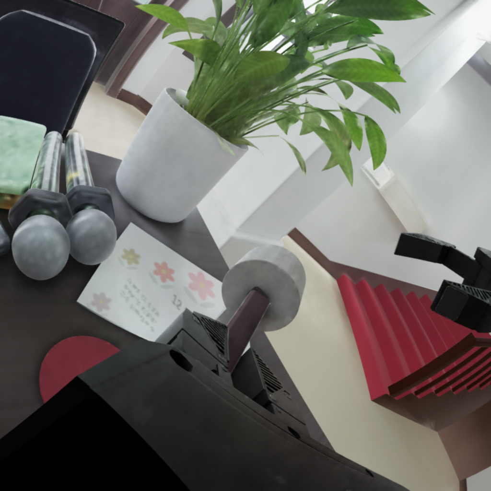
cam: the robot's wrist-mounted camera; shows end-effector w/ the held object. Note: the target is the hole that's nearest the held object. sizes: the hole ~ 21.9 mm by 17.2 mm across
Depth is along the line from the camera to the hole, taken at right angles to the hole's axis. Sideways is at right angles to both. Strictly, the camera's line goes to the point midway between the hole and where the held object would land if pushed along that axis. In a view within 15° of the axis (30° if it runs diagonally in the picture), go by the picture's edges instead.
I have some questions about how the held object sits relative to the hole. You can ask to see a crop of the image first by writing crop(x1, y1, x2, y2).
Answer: crop(200, 270, 300, 370)
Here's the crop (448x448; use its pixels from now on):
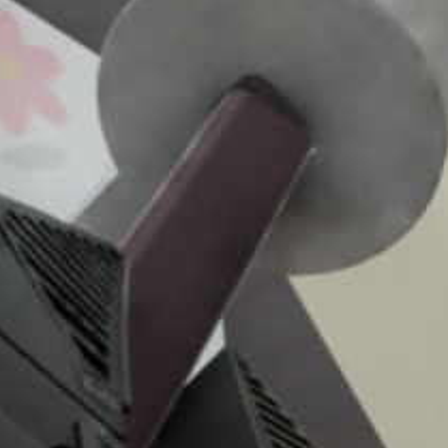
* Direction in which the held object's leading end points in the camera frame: [0.36, -0.34, 0.87]
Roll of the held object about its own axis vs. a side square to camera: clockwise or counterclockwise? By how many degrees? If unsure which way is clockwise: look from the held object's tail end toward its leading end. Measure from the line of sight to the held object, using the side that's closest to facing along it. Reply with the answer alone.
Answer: 6 degrees clockwise
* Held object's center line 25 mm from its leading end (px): (215, 207)
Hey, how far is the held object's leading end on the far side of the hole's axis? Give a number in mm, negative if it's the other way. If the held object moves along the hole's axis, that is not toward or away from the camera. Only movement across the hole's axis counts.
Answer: -0.8
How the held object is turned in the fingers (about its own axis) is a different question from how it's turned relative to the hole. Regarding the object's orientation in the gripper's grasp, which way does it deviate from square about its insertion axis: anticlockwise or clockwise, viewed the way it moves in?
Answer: Anticlockwise
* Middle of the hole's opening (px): (263, 126)
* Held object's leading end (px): (258, 137)
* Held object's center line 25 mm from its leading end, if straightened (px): (219, 199)
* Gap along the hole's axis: 5.6 mm
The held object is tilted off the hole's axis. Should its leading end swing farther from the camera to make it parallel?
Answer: Yes
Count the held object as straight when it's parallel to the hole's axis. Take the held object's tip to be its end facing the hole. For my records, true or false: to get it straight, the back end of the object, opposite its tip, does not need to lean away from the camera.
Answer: True
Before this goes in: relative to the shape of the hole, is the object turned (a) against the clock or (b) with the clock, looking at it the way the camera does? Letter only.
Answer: a
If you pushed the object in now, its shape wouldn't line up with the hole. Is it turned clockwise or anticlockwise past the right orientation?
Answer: It's turned anticlockwise past it.
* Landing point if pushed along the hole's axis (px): (265, 124)
